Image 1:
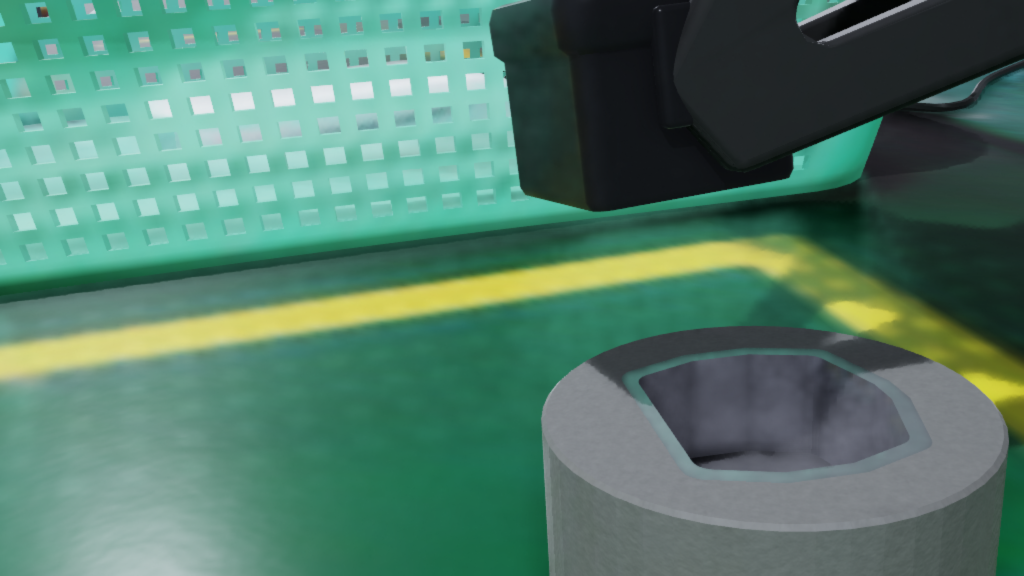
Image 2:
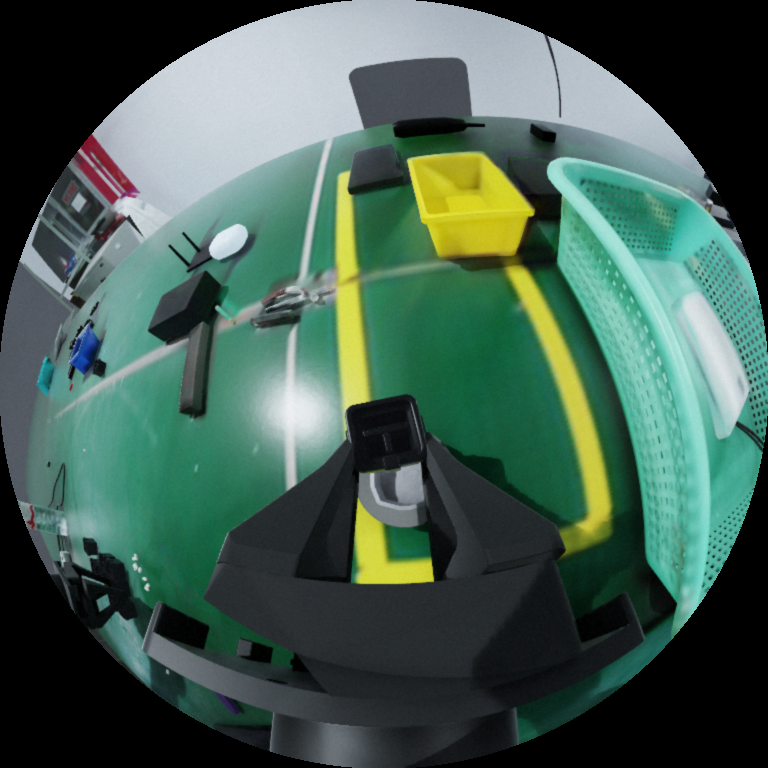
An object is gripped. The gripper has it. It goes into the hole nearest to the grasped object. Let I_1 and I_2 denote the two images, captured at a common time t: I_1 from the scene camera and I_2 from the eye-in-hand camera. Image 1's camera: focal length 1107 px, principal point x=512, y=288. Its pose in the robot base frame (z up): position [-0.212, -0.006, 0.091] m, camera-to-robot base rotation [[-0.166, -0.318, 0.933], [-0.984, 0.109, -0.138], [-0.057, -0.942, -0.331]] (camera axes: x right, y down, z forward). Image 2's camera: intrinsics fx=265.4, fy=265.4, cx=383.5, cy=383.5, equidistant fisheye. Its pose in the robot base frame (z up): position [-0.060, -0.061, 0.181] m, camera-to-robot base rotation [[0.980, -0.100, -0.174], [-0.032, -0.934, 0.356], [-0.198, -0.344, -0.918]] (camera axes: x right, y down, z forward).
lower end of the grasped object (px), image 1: x=649, y=185
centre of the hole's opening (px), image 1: x=764, y=406
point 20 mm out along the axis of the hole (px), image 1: x=767, y=268
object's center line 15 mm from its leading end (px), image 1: x=637, y=62
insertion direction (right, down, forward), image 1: [0.06, 0.94, 0.33]
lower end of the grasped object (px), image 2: x=388, y=443
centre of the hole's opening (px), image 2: x=403, y=477
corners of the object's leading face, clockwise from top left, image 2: x=355, y=423, x=410, y=412, x=422, y=463, x=364, y=474
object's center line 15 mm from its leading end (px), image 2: x=386, y=436
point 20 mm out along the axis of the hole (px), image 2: x=398, y=477
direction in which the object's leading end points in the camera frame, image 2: [0.06, 0.40, 0.91]
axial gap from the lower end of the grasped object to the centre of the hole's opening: 33.4 mm
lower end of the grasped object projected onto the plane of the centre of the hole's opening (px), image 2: x=398, y=450
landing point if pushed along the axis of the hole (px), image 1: x=653, y=429
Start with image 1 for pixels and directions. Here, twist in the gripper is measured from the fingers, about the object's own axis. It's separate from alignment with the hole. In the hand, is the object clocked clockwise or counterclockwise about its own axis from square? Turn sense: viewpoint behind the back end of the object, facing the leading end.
counterclockwise
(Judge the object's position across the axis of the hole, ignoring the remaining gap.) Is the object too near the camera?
Yes
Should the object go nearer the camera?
No
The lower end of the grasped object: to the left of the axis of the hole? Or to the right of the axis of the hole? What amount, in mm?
14.8 mm left
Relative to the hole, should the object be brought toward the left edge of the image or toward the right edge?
It should be brought toward the right edge.
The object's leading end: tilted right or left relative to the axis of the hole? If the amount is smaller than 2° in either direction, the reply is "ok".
right
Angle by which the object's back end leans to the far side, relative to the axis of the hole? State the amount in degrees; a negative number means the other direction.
6.4
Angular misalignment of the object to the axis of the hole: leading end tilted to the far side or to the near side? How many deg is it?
6.4° to the near side
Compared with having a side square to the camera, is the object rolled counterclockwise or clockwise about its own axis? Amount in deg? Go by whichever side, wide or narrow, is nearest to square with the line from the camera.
24.6° counterclockwise
